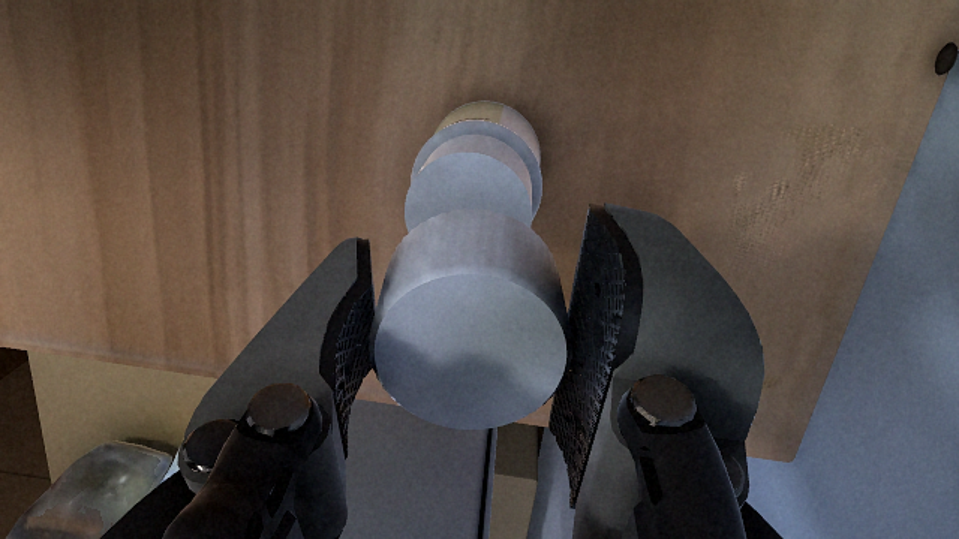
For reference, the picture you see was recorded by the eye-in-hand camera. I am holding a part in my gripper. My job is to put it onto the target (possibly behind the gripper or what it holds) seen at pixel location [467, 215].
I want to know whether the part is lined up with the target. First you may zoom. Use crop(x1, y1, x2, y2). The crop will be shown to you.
crop(260, 40, 620, 400)
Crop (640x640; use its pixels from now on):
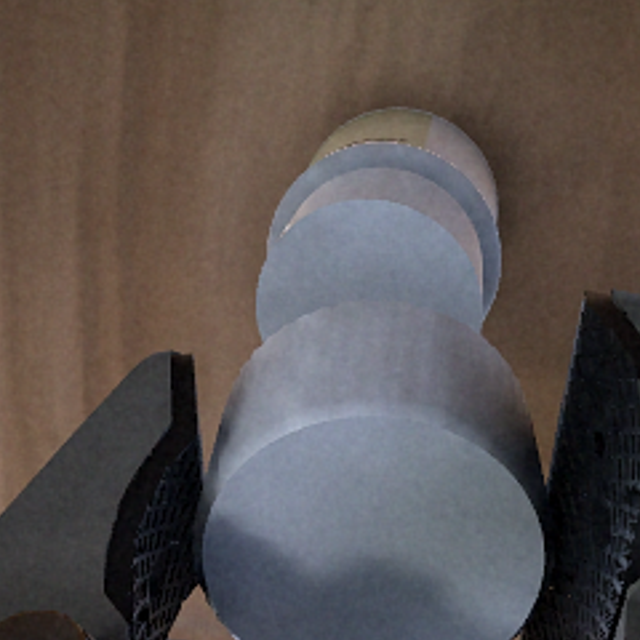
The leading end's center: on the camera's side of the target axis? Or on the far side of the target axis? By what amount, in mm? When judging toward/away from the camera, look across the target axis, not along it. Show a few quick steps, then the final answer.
Leading end at (377, 442), target at (368, 312)
Gap along the axis ≈ 29.7 mm
Pushed straight on, it lands at (394, 355)
Its miss has a component of 35.9 px away from the camera
Scale that way ≈ 6.67 px/mm
Offset = 35.9 / 6.67 = 5.4 mm
Answer: far side, 5.4 mm
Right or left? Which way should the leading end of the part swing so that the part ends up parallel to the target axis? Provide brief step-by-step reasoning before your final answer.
Leading end at (377, 442)
20 mm back along its center line: (374, 541)
If it were straight, that would be at (360, 523)
The difference has a component of 17.5 px right
At about 9.77 px/mm, that's 17.5 / 9.77 = 1.8 mm
Its rear end leans asin(1.8 / 20) = 5° that way, so its leading end points left
Answer: right
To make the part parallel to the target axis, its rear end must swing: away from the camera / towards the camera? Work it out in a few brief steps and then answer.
Leading end at (377, 442)
20 mm back along its center line: (374, 541)
If it were straight, that would be at (360, 523)
The difference has a component of 15.1 px away from the camera
At about 8.56 px/mm, that's 15.1 / 8.56 = 1.8 mm
Its rear end leans asin(1.8 / 20) = 5° that way, so its leading end points towards the camera
Answer: towards
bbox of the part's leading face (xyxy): [223, 299, 532, 566]
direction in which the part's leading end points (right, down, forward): [0.01, -0.48, 0.88]
